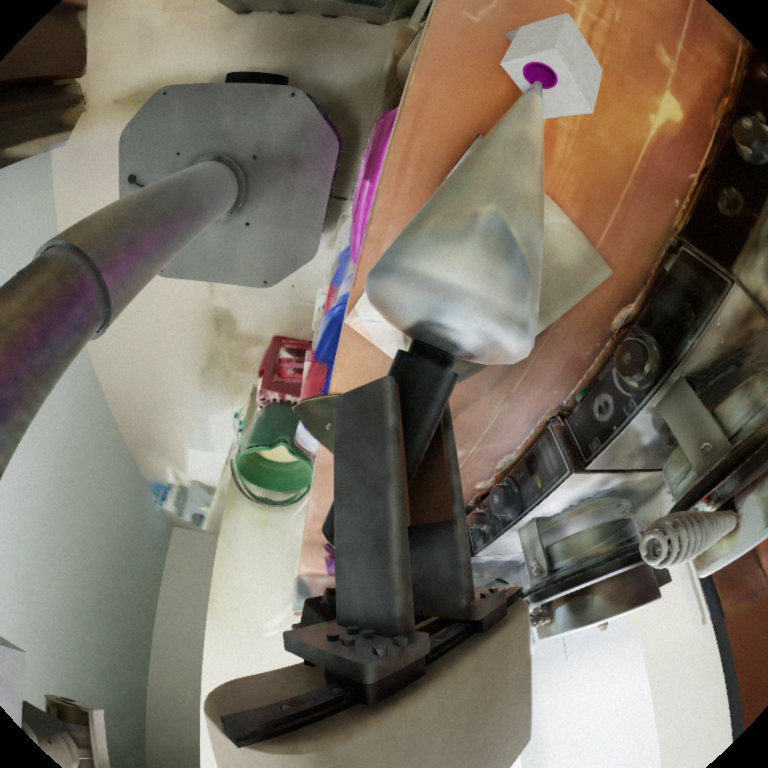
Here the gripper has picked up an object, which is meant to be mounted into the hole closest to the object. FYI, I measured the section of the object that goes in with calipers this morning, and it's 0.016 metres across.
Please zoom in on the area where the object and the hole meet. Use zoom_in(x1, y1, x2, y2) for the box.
zoom_in(490, 20, 600, 130)
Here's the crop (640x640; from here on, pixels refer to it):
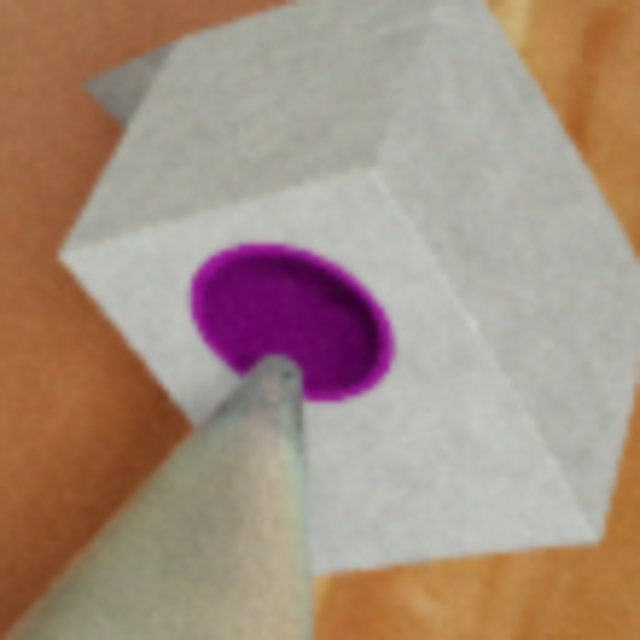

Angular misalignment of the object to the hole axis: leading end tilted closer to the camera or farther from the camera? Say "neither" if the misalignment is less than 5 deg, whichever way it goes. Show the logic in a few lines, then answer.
Leading end at x=283, y=360
30 mm back along its center line: x=216, y=547
If it were straight, that would be at x=205, y=549
The difference has a component of 5.5 px closer to the camera
At about 7.69 px/mm, that's 5.5 / 7.69 = 0.7 mm
Its tail end leans asin(0.7 / 30) = 1° that way, so its leading end points farther from the camera
So: neither

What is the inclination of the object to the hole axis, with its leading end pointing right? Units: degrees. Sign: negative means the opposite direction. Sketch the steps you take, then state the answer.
Leading end at x=283, y=360
30 mm back along its center line: x=216, y=547
If it were straight, that would be at x=205, y=549
The difference has a component of 9.2 px right
At about 12.34 px/mm, that's 9.2 / 12.34 = 0.7 mm
Its tail end leans asin(0.7 / 30) = 1° that way, so its leading end points left
So: -1

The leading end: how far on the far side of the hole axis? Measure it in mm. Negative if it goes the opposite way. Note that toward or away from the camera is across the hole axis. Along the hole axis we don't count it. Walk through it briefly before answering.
Leading end at x=283, y=360, hole at x=291, y=324
Gap along the axis ≈ 8.8 mm
Pushed straight in, it lands at x=302, y=312
Its miss has a component of 15.0 px closer to the camera
Scale that way ≈ 7.36 px/mm
Offset = 15.0 / 7.36 = 2.0 mm
So: -2.0

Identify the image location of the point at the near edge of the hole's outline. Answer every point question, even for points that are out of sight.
x=315, y=264

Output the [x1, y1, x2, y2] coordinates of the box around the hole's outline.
[202, 253, 381, 392]

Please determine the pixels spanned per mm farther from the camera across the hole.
7.3

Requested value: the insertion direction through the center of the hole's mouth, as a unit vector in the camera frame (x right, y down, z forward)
[0.41, -0.91, -0.09]
